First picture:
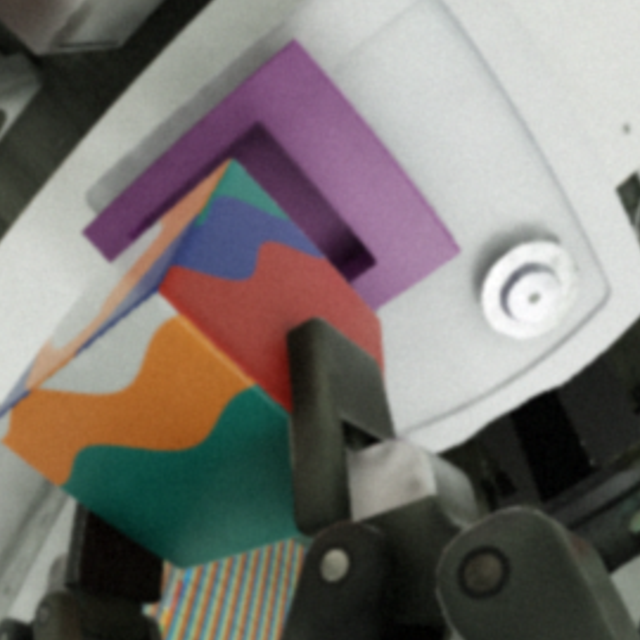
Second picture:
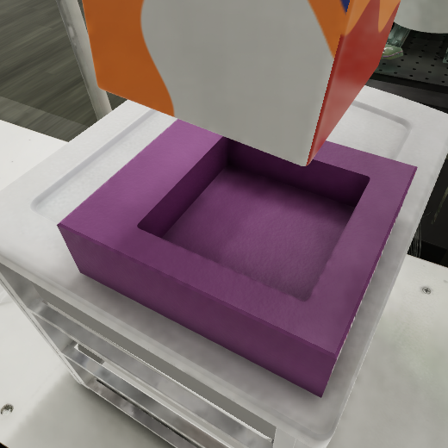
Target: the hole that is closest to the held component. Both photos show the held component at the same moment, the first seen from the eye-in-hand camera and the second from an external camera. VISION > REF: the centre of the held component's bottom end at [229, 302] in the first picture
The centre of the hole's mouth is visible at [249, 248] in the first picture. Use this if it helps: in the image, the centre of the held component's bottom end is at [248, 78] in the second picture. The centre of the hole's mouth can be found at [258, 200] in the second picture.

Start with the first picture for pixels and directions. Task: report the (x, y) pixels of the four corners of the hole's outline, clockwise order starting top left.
[126, 234], [258, 119], [378, 262], [242, 355]
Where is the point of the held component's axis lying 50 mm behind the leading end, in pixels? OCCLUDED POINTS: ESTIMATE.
[180, 447]
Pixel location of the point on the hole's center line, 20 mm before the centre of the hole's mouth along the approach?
[241, 273]
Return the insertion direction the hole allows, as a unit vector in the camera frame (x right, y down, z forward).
[0.15, -0.41, 0.90]
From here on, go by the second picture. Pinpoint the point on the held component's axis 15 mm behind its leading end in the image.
[254, 19]
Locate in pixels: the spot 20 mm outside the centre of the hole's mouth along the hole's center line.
[260, 155]
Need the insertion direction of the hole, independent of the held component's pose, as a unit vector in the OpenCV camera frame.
[0.03, 0.66, 0.75]
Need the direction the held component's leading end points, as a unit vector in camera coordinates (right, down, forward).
[-0.06, 0.66, 0.75]
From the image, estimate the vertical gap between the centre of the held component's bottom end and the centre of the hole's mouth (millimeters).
46.3 mm
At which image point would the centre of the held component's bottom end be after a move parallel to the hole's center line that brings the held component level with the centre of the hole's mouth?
[246, 202]
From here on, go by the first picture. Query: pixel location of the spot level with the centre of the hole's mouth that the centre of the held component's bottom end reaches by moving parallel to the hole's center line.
[251, 236]
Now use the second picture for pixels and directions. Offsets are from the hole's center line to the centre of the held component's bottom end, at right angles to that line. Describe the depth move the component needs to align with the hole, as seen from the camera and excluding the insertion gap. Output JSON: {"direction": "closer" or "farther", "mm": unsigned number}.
{"direction": "farther", "mm": 0.9}
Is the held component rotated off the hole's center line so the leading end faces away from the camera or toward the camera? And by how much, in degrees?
Toward, 1 degree
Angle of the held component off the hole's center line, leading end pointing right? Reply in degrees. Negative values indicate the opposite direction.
-5
